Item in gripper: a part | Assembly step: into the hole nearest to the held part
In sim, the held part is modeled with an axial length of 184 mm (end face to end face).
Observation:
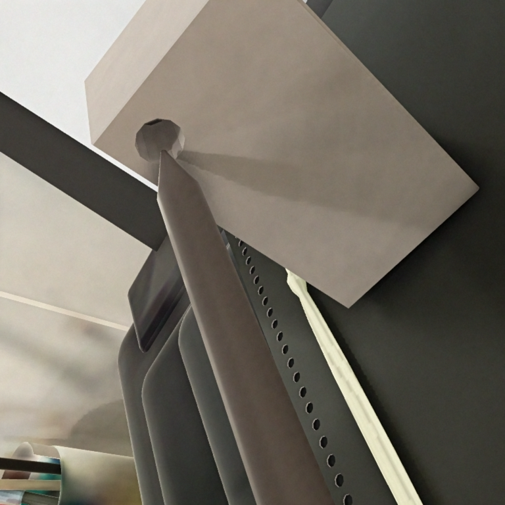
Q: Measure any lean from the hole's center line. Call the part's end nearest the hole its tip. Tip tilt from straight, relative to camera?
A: 7° toward the camera.
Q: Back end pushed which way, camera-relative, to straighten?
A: Toward the camera.
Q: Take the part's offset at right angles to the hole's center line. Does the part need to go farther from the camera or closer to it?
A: Closer to the camera, by 2 mm.
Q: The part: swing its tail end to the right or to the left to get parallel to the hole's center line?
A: Left
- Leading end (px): [163, 151]
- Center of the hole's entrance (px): [160, 141]
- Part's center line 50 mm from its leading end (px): [235, 344]
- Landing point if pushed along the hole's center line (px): [162, 149]
